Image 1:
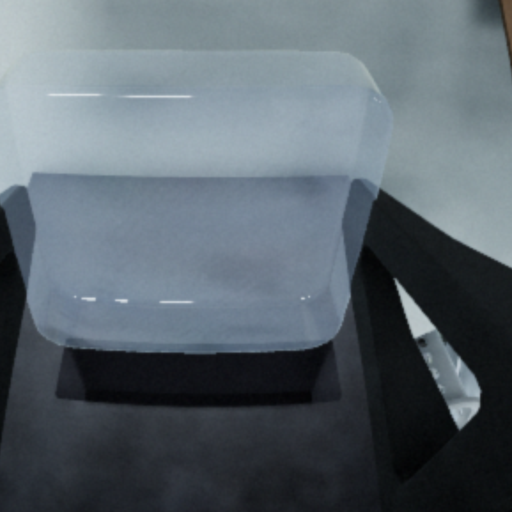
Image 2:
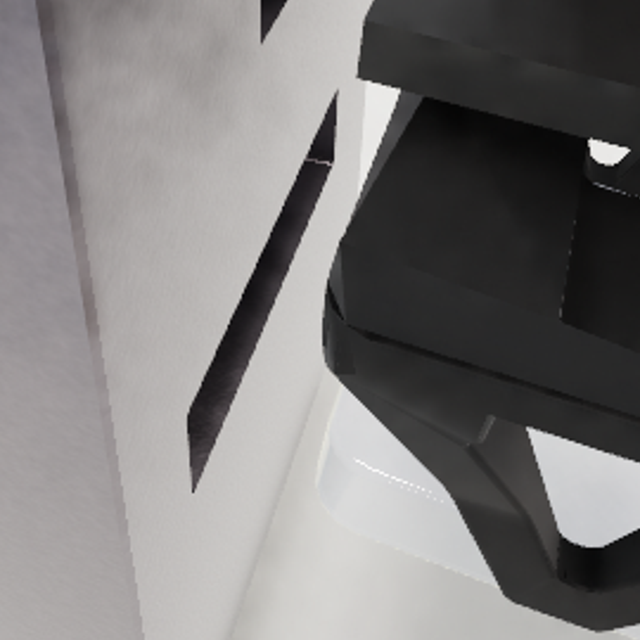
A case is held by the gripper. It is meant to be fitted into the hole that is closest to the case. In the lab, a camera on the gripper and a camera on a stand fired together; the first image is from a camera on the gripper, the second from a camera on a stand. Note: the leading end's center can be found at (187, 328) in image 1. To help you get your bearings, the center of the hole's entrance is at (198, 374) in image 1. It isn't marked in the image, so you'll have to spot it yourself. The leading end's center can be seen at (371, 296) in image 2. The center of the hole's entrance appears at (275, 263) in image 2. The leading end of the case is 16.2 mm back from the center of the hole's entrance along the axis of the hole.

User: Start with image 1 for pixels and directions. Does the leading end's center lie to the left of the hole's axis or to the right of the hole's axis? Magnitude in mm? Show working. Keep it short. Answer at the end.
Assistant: Leading end at (187, 328), hole at (198, 374)
Gap along the axis ≈ 16.2 mm
Pushed straight in, it lands at (188, 356)
Its miss has a component of 10.1 px to the left
Scale that way ≈ 3.72 px/mm
Offset = 10.1 / 3.72 = 2.7 mm
Answer: left, 2.7 mm

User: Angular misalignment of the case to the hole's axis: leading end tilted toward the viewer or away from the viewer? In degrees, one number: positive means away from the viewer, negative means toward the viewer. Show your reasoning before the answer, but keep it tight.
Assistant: If it were straight, the case would be seen about 30° from end-on
It's seen about 37° from end-on
Its rear end leans 37 - 30 = 7° away from the viewer, so its leading end points toward the viewer
Answer: -7

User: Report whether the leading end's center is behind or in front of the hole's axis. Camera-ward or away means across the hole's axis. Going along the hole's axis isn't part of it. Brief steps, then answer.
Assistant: Image 1: leading end at (187, 328), hole at (198, 374)
Image 2: leading end at (371, 296), hole at (275, 263)
Let g be the gap along the axis, d the offset away from image 1's camera, and s the offset to the right in image 1
s ≈ -2.7 mm
In image 1 it looks 12.0 mm out along the axis: 0.43 g + 0.9 d + 0.02 s = 12.0
In image 2 it looks 17.1 mm out along the axis: 0.98 g + 0.16 d - 0.13 s = 17.1
Solving: g = 16.2 mm, d = 5.7 mm
Answer: behind

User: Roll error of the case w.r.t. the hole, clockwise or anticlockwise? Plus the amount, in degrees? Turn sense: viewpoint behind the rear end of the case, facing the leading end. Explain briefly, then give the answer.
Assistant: Across its leading end, its midline runs from (60, 322) to (315, 324)
Matched to the hole, that would run from (60, 321) to (315, 325)
So it's rolled about 1° anticlockwise
Answer: anticlockwise, 1°

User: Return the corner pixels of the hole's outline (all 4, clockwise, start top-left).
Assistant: (66, 337), (332, 339), (342, 400), (54, 397)

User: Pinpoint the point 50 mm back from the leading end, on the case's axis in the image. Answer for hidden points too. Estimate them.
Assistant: (186, 171)

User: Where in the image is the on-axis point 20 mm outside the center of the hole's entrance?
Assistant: (199, 340)

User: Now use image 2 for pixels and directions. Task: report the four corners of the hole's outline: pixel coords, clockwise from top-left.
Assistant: (338, 85), (334, 162), (192, 497), (186, 416)

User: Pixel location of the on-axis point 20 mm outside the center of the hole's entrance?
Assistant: (391, 293)

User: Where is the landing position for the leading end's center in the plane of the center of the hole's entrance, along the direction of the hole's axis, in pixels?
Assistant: (280, 273)

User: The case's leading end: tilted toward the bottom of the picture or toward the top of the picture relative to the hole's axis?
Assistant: up

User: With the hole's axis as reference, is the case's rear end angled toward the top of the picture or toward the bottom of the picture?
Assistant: down
